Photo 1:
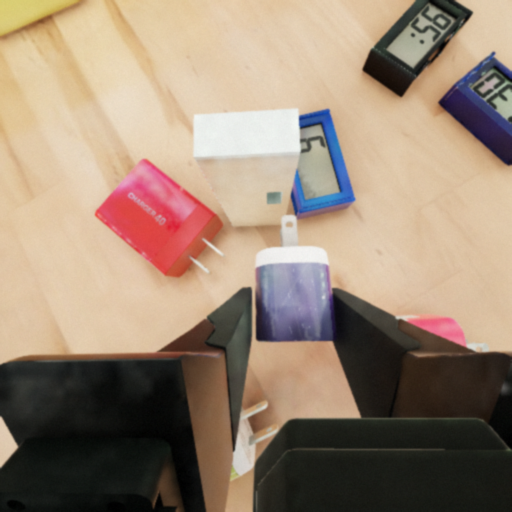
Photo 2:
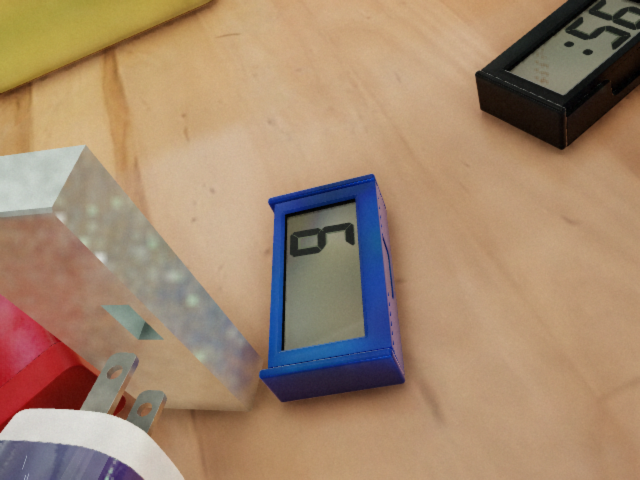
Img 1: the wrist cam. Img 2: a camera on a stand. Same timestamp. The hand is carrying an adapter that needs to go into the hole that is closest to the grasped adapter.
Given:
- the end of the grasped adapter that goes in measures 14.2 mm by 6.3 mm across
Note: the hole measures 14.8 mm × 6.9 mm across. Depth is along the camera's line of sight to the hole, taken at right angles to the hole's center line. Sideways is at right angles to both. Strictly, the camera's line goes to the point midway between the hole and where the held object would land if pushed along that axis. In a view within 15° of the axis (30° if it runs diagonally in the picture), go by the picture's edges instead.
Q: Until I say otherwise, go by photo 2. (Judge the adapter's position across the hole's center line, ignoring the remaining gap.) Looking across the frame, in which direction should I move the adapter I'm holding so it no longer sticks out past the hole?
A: To the left.
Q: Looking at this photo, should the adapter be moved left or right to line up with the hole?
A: It should be moved left.
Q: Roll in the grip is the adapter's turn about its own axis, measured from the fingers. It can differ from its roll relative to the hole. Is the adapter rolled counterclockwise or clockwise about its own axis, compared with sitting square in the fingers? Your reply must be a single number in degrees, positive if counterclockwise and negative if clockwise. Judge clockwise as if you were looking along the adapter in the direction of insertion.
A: 0
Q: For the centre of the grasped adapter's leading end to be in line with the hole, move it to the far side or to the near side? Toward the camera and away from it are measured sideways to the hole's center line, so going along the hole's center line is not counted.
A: Far side
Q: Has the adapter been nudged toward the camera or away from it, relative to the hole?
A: Toward it
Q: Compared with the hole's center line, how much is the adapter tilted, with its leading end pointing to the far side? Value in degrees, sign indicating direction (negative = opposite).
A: 7
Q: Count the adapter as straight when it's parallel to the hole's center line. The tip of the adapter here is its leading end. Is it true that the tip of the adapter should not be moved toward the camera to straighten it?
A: No
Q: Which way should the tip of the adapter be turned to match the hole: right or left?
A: Left
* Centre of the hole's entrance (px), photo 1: [274, 198]
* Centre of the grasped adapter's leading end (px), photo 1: [287, 221]
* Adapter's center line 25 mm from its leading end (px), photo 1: [290, 275]
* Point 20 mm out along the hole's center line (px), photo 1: [276, 241]
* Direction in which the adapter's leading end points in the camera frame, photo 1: [-0.01, -0.95, 0.30]
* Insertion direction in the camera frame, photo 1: [-0.03, -0.99, 0.14]
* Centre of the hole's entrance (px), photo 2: [133, 323]
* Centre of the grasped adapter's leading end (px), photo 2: [141, 373]
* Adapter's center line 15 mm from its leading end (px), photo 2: [107, 441]
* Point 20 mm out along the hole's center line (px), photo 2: [98, 413]
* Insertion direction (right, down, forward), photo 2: [0.16, -0.80, 0.58]
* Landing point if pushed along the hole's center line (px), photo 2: [158, 325]
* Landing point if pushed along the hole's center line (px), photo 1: [286, 198]
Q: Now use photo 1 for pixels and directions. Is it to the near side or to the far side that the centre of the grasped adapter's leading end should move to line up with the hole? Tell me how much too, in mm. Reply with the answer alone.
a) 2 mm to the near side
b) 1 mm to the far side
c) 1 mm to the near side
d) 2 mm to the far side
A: a
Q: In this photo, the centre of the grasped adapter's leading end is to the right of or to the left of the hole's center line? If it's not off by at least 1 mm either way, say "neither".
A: Right
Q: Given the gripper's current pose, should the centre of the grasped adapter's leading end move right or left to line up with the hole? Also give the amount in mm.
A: 5 mm left
